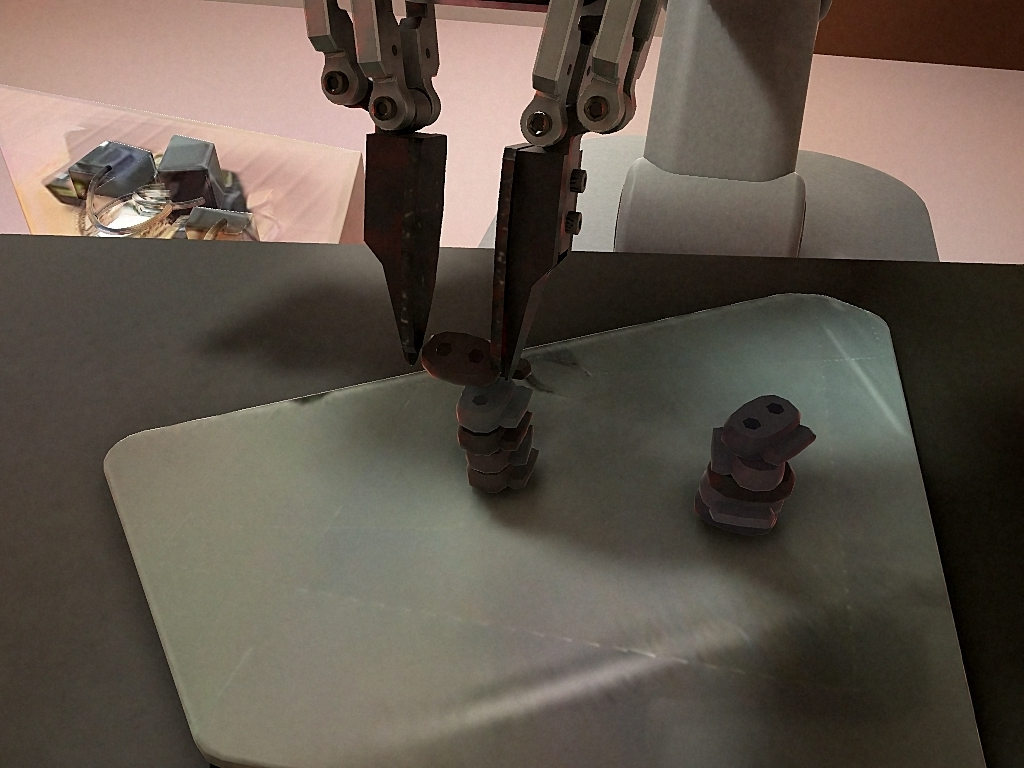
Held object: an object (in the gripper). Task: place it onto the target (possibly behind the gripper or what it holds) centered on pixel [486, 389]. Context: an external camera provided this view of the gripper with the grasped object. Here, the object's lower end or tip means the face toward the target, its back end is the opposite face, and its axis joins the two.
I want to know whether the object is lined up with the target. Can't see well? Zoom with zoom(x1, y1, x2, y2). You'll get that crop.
zoom(370, 320, 520, 470)
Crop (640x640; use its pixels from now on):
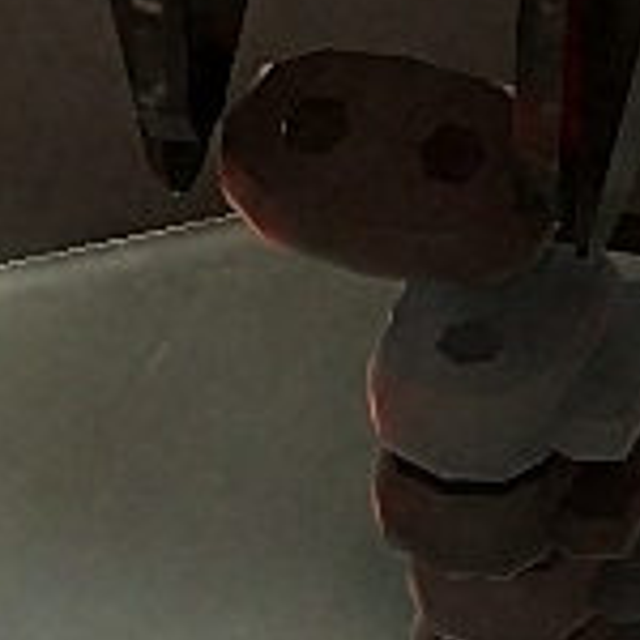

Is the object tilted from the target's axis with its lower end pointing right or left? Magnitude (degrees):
8 degrees right

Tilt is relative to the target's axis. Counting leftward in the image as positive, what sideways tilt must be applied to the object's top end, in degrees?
-8°

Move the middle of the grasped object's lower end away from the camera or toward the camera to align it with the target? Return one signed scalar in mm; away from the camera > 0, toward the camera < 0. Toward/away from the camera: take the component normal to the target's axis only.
-3.6

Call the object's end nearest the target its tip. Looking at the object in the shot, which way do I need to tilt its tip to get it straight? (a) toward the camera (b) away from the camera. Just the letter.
a
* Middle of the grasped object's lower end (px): (404, 194)
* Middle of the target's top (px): (496, 298)
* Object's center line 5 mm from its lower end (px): (390, 156)
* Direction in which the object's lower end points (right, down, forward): [0.13, 0.45, 0.88]
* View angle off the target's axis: 50 degrees
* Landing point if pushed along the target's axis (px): (408, 266)
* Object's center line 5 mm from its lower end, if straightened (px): (400, 132)
